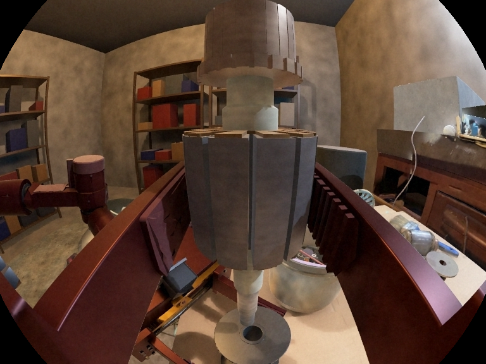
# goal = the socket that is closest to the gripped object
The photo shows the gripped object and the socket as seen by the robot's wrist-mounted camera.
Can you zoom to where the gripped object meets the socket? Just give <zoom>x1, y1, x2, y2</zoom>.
<zoom>190, 260, 290, 360</zoom>
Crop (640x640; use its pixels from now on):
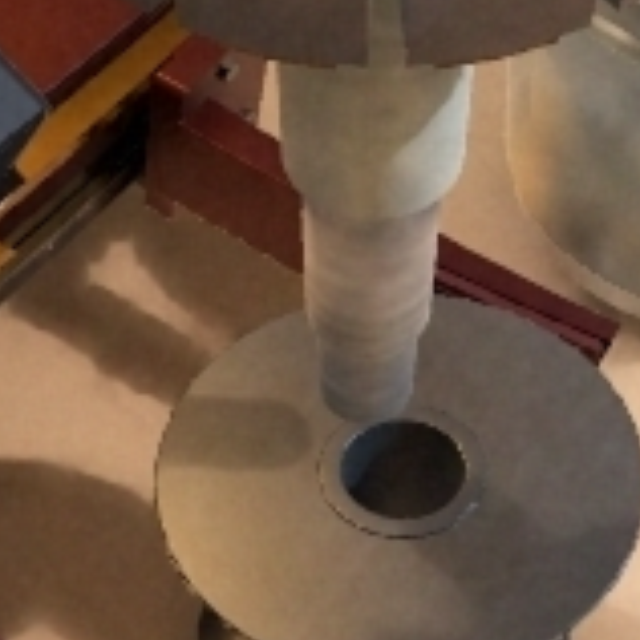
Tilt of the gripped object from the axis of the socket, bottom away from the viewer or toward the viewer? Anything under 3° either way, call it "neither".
away
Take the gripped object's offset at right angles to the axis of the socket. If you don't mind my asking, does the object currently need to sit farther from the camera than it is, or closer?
closer
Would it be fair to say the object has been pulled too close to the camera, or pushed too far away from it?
pushed
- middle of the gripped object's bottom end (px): (366, 389)
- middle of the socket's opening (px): (403, 468)
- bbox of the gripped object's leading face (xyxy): [319, 353, 412, 427]
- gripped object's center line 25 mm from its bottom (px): (369, 275)
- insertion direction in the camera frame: [0.00, 0.96, 0.27]
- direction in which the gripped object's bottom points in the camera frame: [0.00, 0.94, 0.33]
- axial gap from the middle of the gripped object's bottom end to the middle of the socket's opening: 10.8 mm
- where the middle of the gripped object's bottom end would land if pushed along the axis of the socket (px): (364, 434)
